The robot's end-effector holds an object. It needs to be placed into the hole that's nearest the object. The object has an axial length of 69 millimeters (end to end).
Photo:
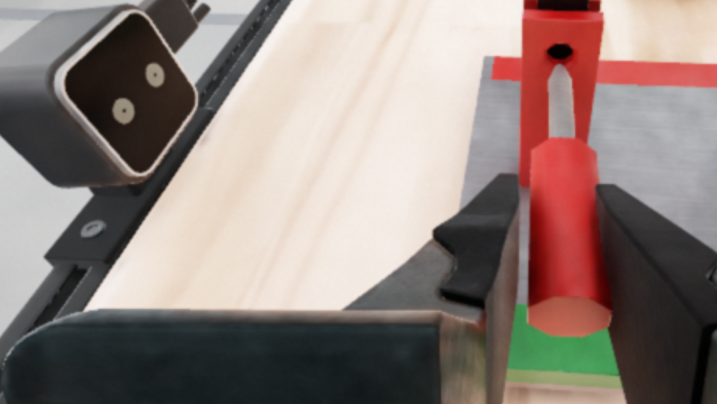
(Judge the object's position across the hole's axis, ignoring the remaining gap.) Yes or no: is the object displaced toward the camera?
Yes
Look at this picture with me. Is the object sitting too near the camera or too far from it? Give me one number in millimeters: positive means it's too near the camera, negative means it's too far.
+2.6 mm
